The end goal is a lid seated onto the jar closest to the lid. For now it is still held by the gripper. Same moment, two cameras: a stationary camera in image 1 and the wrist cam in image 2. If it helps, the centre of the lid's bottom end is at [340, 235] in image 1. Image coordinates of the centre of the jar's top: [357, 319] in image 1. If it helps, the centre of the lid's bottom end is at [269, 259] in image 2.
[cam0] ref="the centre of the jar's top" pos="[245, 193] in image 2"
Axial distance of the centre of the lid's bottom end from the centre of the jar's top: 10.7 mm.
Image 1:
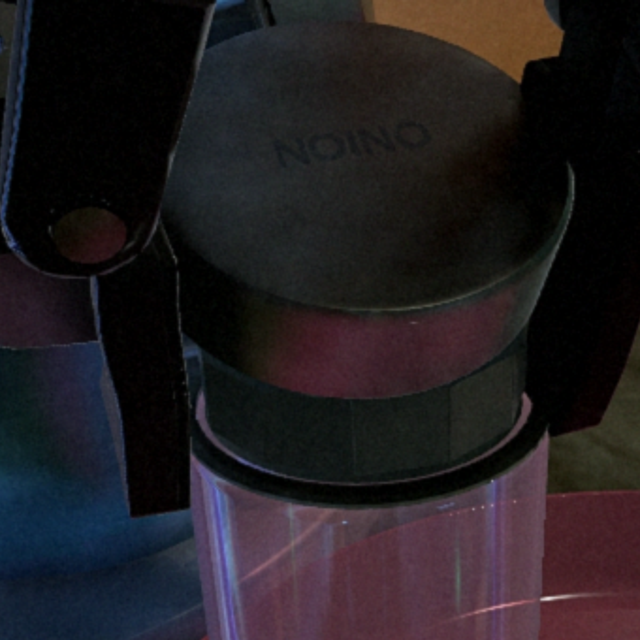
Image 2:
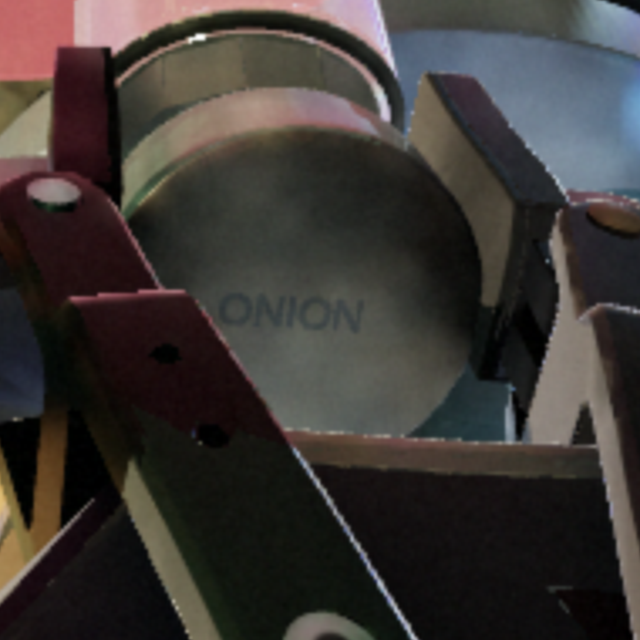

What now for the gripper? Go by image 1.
Tilt the lid's tail end 8.2° left and 25.8° away from the camera, pivoting on its leading end. Move the lid 0.15 cm right and 0.12 cm away from the camera. Then slide it straight on.

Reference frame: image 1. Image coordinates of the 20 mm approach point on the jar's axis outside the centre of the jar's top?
[350, 147]

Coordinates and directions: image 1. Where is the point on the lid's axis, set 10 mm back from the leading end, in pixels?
[350, 166]

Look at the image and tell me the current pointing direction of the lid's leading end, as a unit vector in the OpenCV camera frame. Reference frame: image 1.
[-0.03, 0.62, 0.79]

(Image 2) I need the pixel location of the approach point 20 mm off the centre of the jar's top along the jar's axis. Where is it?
[261, 328]

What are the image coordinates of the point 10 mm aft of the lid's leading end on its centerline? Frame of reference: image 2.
[285, 299]

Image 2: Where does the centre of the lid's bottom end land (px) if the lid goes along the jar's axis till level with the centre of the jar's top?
[260, 190]

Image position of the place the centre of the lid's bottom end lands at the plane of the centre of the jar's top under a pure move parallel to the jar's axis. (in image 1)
[344, 324]
